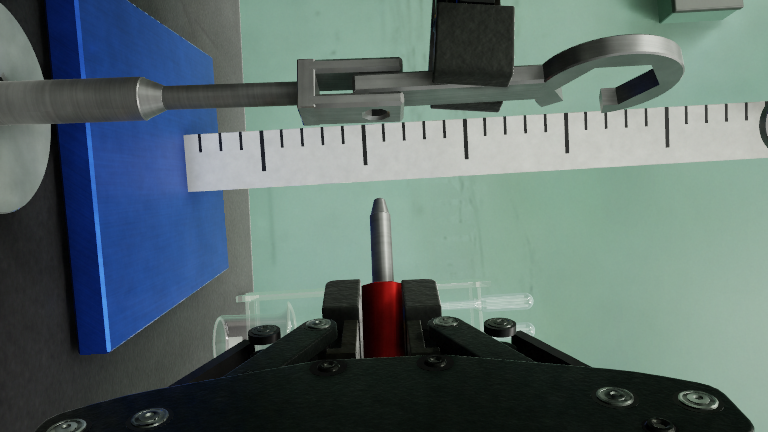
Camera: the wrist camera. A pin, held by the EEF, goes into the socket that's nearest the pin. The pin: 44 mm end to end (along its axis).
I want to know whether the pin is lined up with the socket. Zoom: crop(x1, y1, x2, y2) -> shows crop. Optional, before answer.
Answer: crop(220, 0, 540, 320)
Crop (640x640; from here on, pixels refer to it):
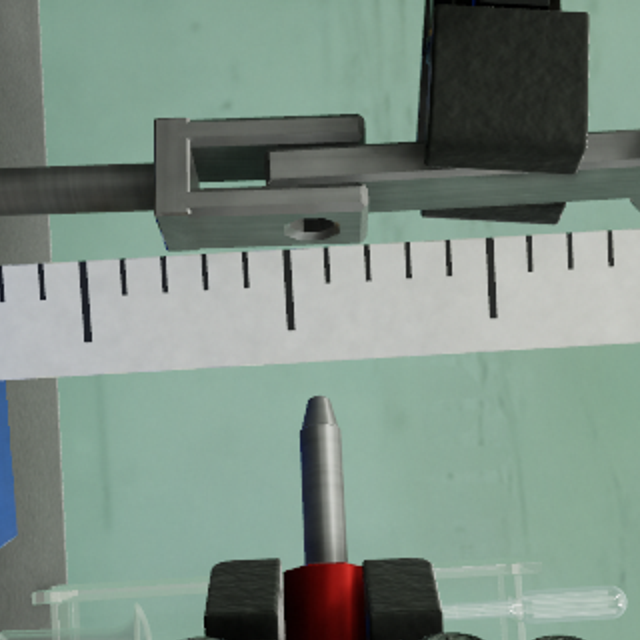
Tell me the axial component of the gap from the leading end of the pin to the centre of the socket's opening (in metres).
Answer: 0.0220 m
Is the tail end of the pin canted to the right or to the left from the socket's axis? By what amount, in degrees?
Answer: Right, 0.7°
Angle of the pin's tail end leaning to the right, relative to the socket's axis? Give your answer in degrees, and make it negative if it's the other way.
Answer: 0.7
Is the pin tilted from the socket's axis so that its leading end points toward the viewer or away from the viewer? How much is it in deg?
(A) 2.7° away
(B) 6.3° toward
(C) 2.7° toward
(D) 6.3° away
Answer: D
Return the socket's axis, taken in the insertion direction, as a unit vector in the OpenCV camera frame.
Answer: [-0.03, -0.97, 0.25]
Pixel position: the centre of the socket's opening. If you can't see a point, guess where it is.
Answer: (312,228)
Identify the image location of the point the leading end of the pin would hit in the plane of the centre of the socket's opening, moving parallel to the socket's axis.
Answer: (313,229)
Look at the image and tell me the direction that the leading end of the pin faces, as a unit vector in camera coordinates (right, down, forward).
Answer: [-0.04, -0.94, 0.35]
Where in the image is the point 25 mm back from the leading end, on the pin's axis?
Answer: (328,601)
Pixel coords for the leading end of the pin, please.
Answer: (318,398)
